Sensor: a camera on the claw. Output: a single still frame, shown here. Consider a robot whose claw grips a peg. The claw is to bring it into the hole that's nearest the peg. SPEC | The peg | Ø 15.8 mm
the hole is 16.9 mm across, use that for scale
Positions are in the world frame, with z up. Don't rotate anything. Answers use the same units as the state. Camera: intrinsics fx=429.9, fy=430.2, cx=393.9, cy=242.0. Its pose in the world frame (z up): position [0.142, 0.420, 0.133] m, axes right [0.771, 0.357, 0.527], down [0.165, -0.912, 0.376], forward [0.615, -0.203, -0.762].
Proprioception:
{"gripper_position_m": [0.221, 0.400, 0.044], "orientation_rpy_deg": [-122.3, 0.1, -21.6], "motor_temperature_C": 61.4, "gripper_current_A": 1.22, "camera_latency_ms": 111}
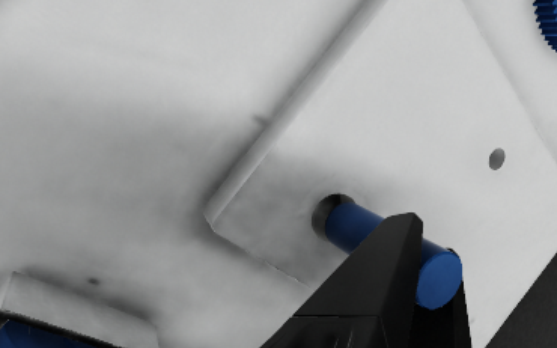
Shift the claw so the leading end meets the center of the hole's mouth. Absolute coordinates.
[0.218, 0.401, 0.042]
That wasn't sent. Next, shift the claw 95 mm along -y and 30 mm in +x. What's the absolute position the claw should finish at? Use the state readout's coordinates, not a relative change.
[0.251, 0.305, 0.044]
